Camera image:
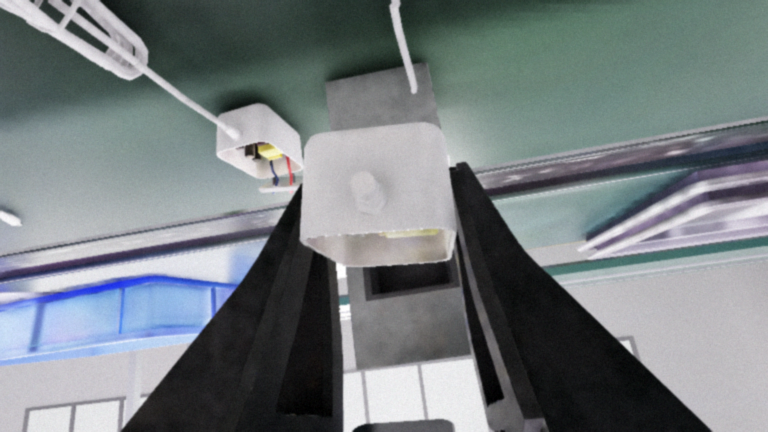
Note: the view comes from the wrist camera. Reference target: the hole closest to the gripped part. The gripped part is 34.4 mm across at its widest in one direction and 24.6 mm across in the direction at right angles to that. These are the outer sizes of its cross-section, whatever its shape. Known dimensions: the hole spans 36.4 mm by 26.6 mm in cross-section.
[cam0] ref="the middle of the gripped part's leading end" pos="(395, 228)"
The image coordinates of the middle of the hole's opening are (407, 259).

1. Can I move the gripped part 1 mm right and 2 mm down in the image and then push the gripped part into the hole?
Not yet. Roll the gripped part 6° counterclockwise, as seen from its tail end. Then make that move, and guide it straight in.

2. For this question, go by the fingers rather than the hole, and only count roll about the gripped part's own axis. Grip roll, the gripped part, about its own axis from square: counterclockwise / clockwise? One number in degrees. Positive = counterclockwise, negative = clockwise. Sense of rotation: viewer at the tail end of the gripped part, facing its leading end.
-3

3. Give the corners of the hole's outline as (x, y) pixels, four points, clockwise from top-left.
(364, 237), (442, 224), (453, 282), (372, 295)

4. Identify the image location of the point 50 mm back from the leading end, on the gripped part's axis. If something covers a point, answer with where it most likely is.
(369, 173)

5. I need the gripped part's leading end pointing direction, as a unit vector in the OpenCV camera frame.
[0.14, 0.26, 0.96]

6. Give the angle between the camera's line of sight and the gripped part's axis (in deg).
15°

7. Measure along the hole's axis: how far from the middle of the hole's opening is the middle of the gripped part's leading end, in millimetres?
Unclear when looking along the axis: roughly 40 to 59 mm. A side view would help.

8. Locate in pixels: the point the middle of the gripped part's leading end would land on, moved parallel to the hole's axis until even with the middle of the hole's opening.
(405, 254)

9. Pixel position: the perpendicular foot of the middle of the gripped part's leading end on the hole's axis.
(397, 235)
